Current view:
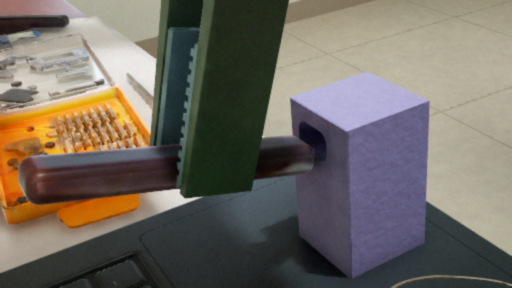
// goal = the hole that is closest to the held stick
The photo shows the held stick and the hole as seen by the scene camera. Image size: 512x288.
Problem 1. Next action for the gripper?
Tilt the held stick's tail end 12° toward the bottom of the picture and 8° away from the viewer, pivoting on its leading end. Shift the held stick 3.3 mm toward the top of the picture and 4.3 mm toward the viewer. Then push it straight in.

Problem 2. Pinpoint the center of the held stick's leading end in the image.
[305, 153]

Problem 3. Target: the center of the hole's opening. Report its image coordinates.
[312, 141]

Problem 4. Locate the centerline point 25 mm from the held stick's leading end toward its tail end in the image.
[245, 159]

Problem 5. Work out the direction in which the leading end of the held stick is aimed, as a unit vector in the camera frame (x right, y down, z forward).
[0.85, -0.07, 0.52]

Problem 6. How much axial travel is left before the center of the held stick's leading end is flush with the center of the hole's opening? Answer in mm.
2.0 mm

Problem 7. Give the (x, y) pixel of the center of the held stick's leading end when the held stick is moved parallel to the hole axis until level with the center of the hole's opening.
[310, 151]

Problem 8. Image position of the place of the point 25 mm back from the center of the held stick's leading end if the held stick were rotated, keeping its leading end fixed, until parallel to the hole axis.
[245, 176]
